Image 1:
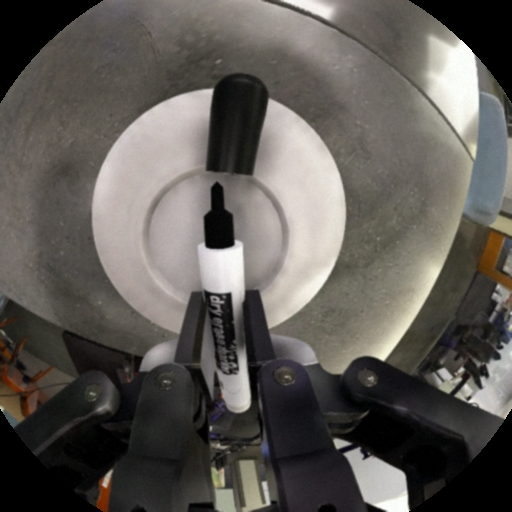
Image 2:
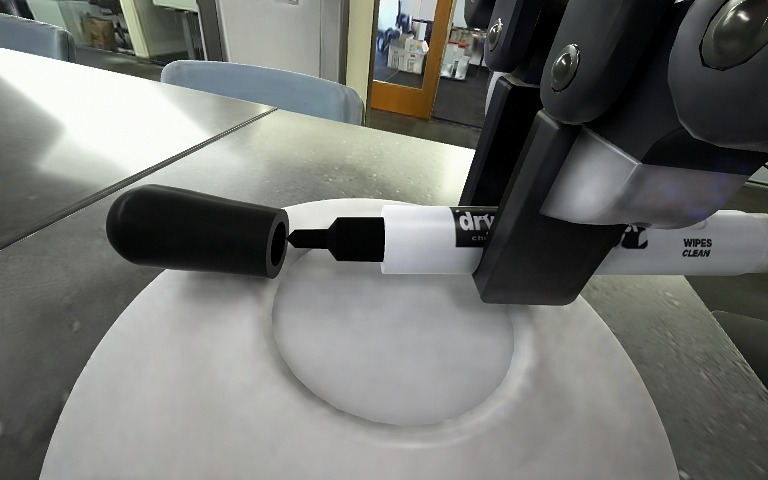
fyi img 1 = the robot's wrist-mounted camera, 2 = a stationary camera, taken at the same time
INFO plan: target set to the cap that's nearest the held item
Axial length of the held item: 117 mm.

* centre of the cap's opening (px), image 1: (229, 173)
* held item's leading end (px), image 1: (216, 181)
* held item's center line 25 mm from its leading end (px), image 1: (220, 256)
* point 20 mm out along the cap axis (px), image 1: (223, 229)
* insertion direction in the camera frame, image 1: [0.14, -0.92, -0.37]
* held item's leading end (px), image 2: (285, 238)
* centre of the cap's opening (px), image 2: (278, 243)
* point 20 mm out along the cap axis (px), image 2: (363, 256)
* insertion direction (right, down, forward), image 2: [-0.99, -0.15, -0.02]
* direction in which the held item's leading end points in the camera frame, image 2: [-1.00, -0.01, -0.10]
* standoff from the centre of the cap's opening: 3.0 mm
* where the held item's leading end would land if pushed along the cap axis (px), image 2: (271, 236)
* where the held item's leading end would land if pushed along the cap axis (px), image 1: (217, 171)
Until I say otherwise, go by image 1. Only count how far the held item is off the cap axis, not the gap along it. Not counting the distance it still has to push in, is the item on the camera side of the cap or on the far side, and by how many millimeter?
On the camera side, 4.9 mm.
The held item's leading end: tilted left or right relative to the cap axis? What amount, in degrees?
8° left
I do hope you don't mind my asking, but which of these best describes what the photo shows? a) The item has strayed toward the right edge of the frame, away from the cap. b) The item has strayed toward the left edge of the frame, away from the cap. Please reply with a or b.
b
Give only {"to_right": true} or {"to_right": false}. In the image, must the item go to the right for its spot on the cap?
{"to_right": true}
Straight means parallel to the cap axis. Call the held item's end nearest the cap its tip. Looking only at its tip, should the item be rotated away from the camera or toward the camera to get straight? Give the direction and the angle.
Toward the camera, 4°
